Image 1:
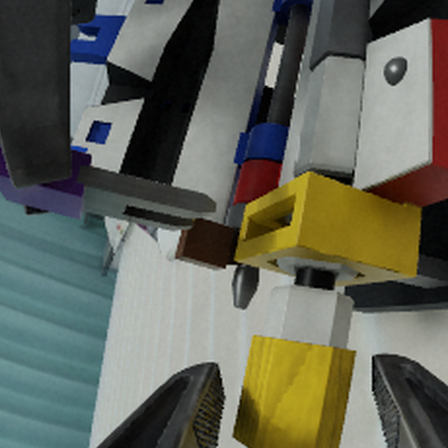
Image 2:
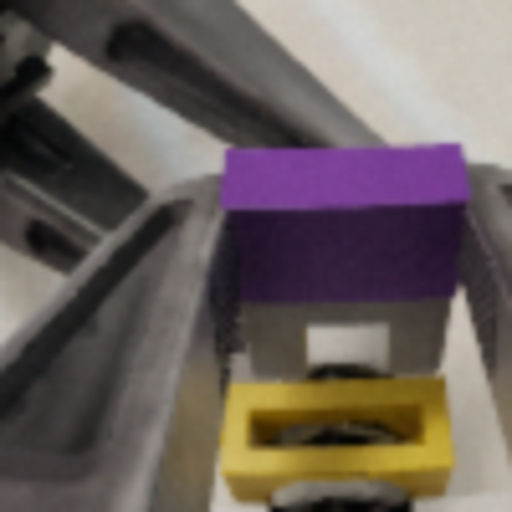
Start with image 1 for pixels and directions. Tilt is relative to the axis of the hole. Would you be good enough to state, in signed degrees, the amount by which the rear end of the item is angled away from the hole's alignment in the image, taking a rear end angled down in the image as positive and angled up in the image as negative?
+6°

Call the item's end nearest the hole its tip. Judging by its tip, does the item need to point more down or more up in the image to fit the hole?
down

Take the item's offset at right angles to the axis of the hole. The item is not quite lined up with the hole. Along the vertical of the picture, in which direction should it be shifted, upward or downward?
Upward

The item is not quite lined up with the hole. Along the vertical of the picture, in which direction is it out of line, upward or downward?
Downward

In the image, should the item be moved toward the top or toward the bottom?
Top
